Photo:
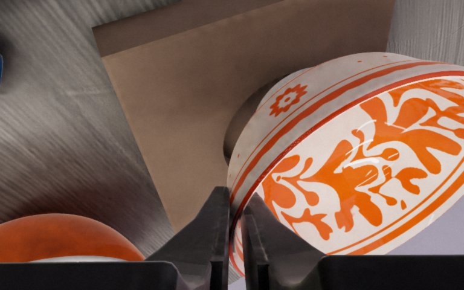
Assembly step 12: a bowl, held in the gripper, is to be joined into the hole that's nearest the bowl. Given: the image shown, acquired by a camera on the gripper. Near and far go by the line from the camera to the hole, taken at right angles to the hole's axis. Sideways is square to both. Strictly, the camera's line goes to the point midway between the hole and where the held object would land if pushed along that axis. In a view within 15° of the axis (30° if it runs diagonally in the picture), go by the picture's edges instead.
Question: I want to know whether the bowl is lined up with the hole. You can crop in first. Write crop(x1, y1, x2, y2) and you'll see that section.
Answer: crop(110, 0, 380, 270)
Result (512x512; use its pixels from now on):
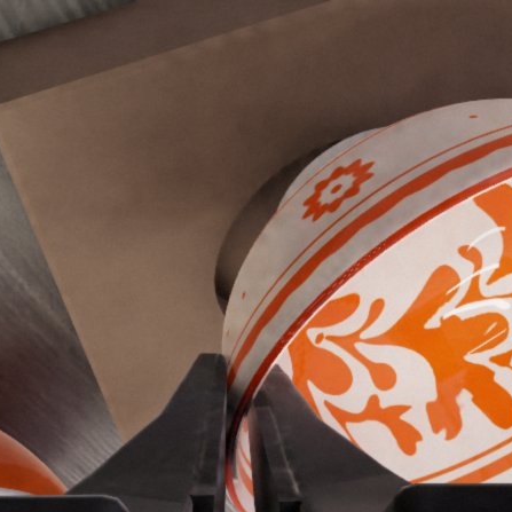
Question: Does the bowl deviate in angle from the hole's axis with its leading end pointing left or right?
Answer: right
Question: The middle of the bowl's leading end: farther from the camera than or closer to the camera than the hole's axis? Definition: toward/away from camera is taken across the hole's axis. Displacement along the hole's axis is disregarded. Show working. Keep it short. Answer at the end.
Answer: Leading end at (361, 210), hole at (332, 249)
Gap along the axis ≈ 7.9 mm
Pushed straight in, it lands at (345, 194)
Its miss has a component of 33.0 px closer to the camera
Scale that way ≈ 2.44 px/mm
Offset = 33.0 / 2.44 = 13.5 mm
Answer: closer
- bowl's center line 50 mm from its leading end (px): (469, 351)
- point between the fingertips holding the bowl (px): (233, 350)
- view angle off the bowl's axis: 48 degrees
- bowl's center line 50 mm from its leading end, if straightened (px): (482, 342)
